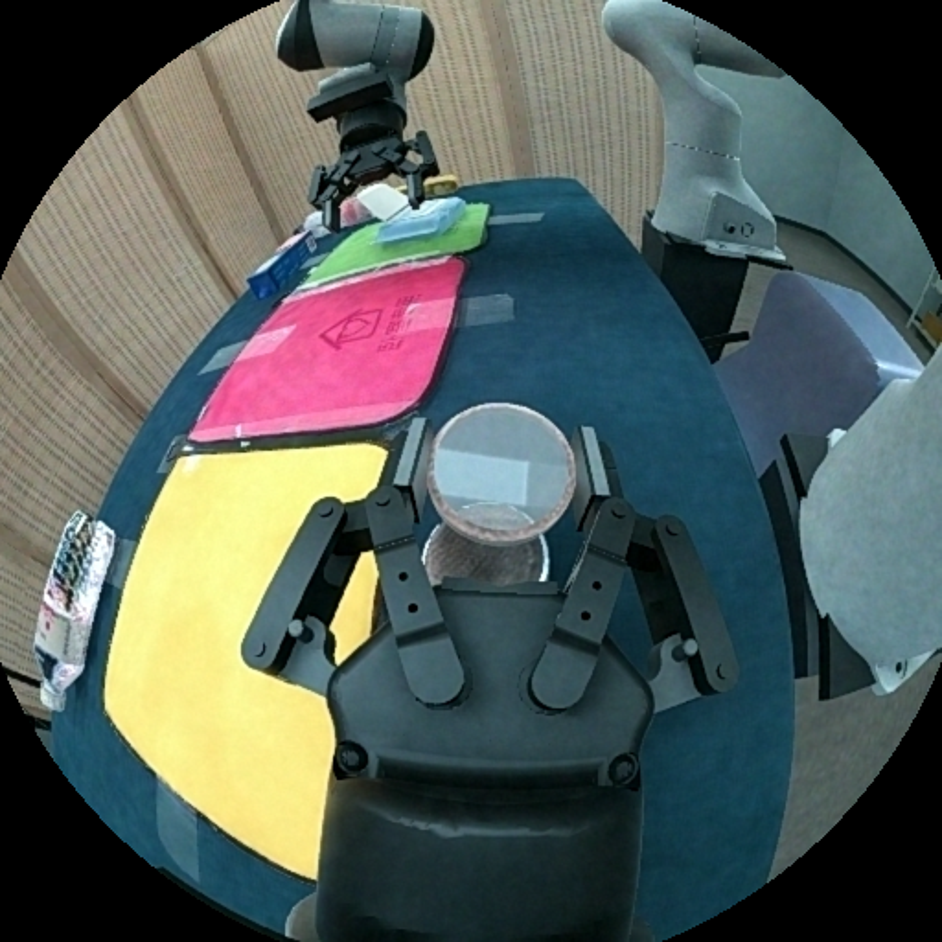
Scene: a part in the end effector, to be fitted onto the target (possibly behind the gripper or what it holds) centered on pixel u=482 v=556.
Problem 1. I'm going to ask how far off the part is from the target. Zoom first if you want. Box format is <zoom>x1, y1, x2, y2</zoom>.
<zoom>240, 280, 630, 670</zoom>
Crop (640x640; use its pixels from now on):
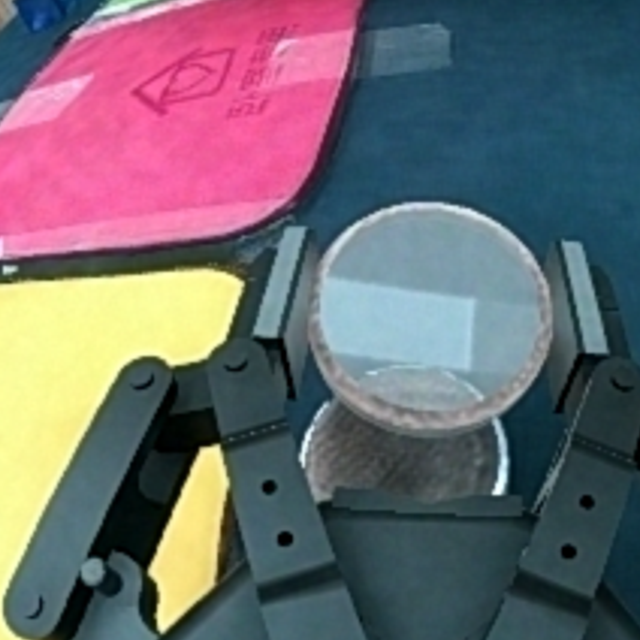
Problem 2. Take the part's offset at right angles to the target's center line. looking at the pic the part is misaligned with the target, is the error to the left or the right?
to the right
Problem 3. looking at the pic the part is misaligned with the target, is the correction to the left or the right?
to the left
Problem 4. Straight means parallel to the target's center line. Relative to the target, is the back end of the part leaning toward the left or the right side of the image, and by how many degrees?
Toward the right side, 7 degrees
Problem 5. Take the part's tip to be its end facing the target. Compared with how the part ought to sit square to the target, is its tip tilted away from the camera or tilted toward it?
Away from the camera
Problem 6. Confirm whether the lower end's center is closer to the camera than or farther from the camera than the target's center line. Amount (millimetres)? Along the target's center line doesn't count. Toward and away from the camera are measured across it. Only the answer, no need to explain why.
23 mm farther
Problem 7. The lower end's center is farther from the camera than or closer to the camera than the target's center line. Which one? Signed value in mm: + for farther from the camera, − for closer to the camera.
+23
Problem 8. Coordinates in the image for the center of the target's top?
x=399, y=454
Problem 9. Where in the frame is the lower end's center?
x=428, y=320
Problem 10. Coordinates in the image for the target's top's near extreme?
x=426, y=550
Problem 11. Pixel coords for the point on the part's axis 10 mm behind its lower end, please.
x=431, y=303
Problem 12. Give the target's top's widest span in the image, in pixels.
199
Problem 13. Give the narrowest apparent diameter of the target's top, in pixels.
183
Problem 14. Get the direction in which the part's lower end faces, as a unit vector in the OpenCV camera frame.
[0.02, 0.41, 0.91]
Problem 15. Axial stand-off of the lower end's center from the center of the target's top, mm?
22 mm
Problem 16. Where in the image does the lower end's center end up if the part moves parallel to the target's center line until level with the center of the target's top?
x=437, y=361
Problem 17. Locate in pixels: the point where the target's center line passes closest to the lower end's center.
x=384, y=423
